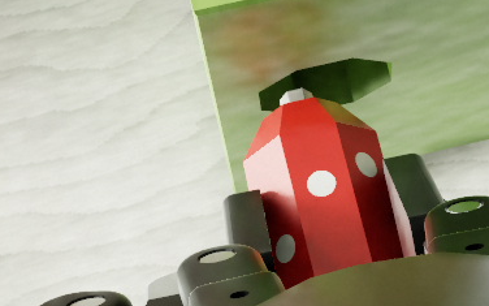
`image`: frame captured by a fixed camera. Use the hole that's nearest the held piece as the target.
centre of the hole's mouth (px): [326, 86]
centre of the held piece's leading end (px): [295, 95]
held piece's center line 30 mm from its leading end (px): [336, 257]
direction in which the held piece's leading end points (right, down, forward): [-0.25, -0.87, 0.43]
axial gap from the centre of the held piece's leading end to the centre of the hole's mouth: 1.4 mm
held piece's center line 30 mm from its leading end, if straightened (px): [336, 267]
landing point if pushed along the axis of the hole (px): [293, 87]

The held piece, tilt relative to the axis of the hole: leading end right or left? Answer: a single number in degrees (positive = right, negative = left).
-1

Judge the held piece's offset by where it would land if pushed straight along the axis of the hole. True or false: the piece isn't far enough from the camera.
True

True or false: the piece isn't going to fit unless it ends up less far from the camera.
False

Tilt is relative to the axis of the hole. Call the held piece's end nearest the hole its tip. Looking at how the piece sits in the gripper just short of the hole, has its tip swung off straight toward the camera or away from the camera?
Its tip has swung 9° away from the camera.

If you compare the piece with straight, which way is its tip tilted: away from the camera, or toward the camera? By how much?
Away from the camera, 9 degrees

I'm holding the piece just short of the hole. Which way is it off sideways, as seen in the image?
Left.

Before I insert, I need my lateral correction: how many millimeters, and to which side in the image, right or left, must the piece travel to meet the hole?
5.3 mm, right
